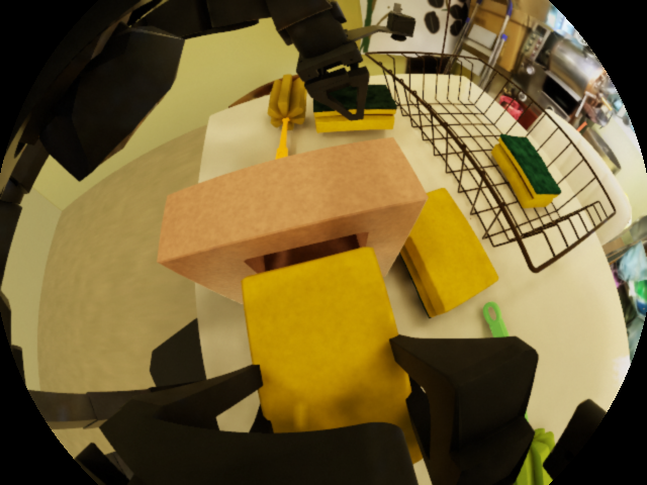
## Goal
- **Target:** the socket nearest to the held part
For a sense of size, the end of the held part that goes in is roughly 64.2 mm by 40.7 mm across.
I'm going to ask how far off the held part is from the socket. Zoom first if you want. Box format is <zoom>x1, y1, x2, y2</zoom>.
<zoom>120, 105, 500, 485</zoom>
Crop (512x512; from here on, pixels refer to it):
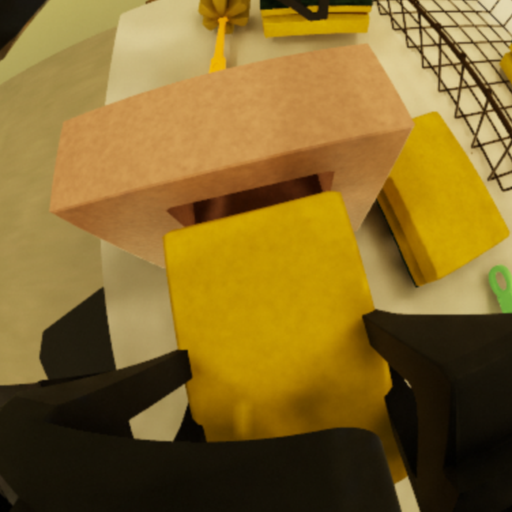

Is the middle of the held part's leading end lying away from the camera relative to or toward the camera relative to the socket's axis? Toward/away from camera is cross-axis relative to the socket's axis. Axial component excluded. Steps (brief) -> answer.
Leading end at x=258, y=225, socket at x=255, y=209
Gap along the axis ≈ 8.9 mm
Pushed straight in, it lands at x=253, y=204
Its miss has a component of 5.5 px toward the camera
Scale that way ≈ 0.91 px/mm
Offset = 5.5 / 0.91 = 6.0 mm
Final answer: Toward

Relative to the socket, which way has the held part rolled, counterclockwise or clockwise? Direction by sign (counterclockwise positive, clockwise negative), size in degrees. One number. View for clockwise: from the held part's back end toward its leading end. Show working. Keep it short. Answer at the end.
Across its leading end, its midline runs from x=185, y=242 to x=336, y=204
Matched to the socket, that would run from x=182, y=241 to x=336, y=206
So it's rolled about 5° counterclockwise
Final answer: 5
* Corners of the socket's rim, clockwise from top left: x=163, y=209, x=335, y=169, x=326, y=208, x=197, y=238
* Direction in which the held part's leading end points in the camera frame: [-0.21, -0.89, 0.41]
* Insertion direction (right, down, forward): [-0.21, -0.88, 0.43]
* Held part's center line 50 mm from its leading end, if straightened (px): x=285, y=353
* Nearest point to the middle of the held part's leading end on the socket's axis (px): x=259, y=229
